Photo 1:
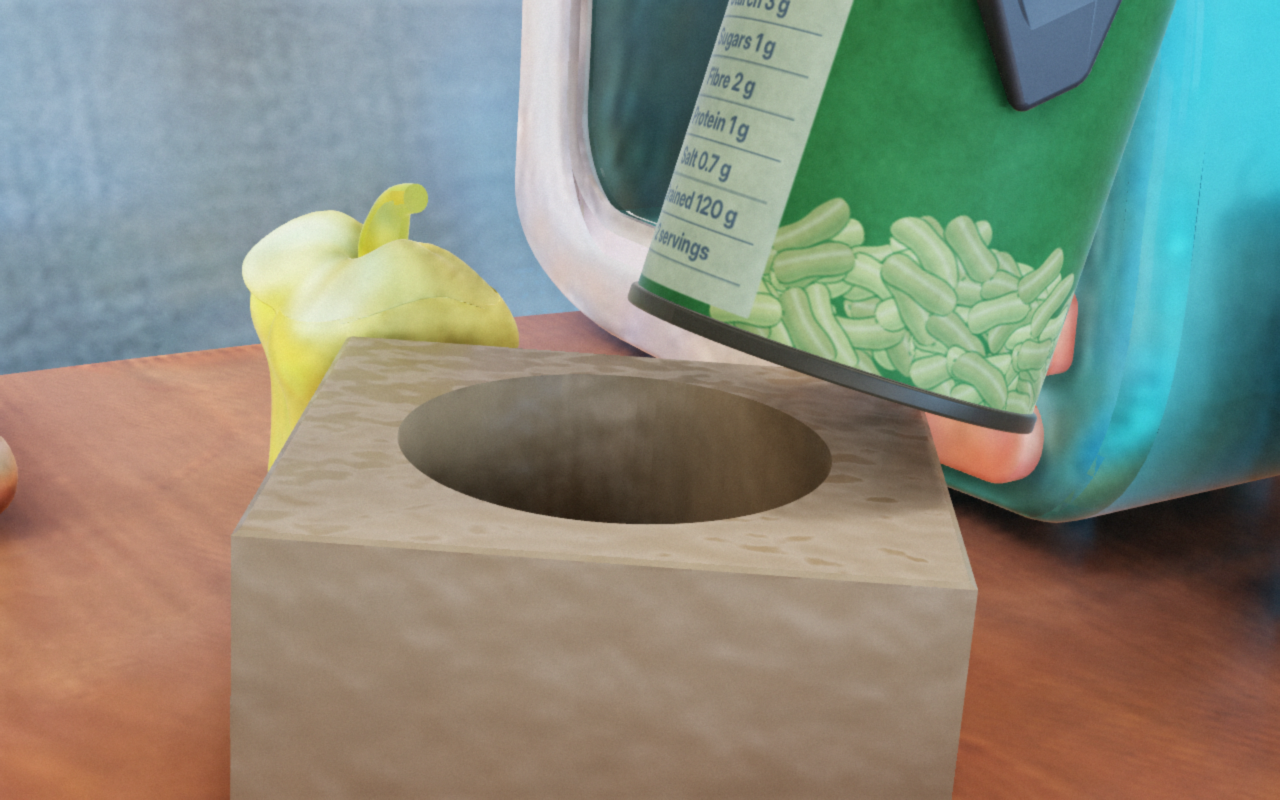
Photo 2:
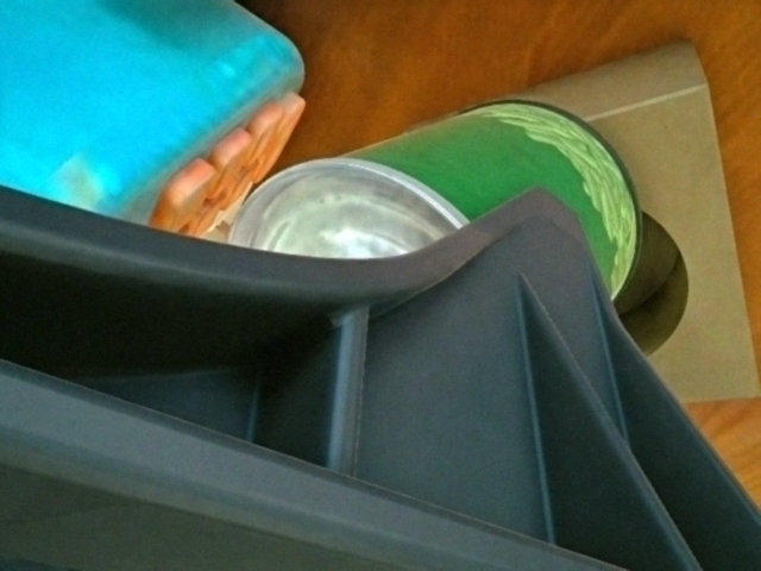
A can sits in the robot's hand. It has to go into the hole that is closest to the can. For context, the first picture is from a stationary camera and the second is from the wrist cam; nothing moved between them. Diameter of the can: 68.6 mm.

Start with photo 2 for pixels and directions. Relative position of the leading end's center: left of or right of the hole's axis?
Left

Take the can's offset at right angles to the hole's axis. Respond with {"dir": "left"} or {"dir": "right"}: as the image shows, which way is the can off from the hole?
{"dir": "left"}

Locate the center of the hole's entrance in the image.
x=566, y=291

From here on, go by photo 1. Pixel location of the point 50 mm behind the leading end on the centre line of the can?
x=927, y=67

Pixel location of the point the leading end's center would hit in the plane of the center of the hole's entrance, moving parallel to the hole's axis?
x=820, y=446

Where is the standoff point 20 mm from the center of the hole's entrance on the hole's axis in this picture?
x=623, y=323

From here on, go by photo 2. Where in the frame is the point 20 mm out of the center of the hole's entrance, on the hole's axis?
x=562, y=328

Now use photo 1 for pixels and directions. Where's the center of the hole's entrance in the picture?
x=615, y=442

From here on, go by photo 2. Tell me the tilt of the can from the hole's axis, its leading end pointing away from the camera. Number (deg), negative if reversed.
+8

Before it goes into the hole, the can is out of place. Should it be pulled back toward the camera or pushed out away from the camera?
Pushed out

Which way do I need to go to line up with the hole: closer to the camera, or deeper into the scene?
Deeper into the scene.

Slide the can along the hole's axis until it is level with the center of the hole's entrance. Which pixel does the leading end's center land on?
x=520, y=202

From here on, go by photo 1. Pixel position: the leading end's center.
x=827, y=364

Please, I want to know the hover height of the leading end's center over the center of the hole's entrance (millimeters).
14.1 mm

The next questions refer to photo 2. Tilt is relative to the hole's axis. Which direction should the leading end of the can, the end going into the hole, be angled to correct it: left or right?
left

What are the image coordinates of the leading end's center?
x=514, y=224
